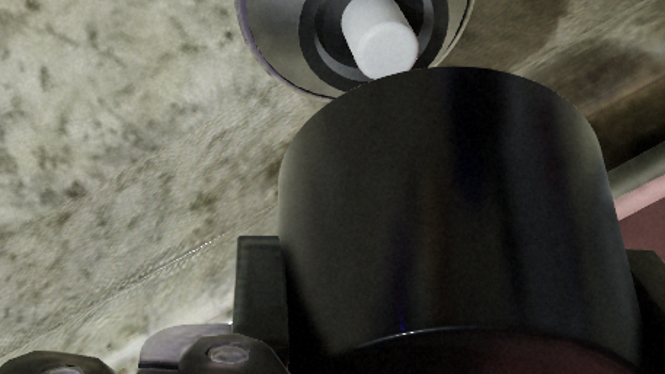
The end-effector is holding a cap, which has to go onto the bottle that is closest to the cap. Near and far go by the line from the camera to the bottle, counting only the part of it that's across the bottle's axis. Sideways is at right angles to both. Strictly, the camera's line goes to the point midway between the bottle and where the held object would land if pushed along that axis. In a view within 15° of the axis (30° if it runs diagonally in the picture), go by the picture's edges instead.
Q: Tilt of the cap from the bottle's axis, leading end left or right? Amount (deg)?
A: right, 14 degrees
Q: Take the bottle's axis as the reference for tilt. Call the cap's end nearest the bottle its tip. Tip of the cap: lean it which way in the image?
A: Left
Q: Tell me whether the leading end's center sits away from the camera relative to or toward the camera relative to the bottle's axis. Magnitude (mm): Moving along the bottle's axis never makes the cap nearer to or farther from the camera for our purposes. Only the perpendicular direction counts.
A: away, 8 mm
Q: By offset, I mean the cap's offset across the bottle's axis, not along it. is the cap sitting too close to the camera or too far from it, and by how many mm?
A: too far from the camera, 8 mm
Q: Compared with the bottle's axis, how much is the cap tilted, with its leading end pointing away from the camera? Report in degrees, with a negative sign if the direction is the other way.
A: -11
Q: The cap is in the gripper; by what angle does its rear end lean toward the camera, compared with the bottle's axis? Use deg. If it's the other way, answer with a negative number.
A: -11
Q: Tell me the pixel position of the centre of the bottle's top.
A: (388, 54)
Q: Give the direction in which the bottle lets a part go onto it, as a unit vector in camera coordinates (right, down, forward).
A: [-0.06, -0.52, 0.85]
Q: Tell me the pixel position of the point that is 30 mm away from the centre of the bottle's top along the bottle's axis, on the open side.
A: (427, 128)
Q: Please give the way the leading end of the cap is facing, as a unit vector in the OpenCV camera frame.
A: [0.07, -0.74, 0.66]
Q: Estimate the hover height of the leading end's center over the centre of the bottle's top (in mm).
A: 34 mm
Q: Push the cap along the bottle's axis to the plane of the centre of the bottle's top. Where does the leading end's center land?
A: (392, 95)
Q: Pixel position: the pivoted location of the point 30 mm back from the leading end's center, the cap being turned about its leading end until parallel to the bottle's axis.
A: (489, 294)
